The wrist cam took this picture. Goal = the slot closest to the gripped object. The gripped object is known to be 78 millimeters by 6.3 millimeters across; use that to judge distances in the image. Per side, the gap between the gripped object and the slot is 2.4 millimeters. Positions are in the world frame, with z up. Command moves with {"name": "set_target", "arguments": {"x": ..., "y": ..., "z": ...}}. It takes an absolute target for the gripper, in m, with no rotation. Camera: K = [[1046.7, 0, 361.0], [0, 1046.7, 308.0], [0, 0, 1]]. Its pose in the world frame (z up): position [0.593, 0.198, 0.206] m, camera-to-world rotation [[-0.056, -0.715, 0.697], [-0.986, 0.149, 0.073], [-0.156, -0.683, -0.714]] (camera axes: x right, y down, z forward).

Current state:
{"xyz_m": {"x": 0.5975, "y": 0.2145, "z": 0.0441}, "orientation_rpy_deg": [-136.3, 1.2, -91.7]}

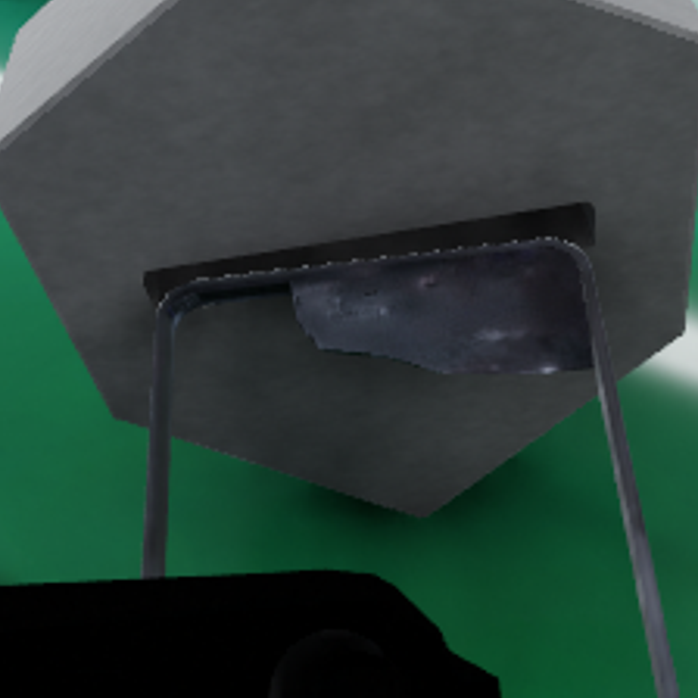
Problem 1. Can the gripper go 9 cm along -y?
{"name": "set_target", "arguments": {"x": 0.5975, "y": 0.1245, "z": 0.0441}}
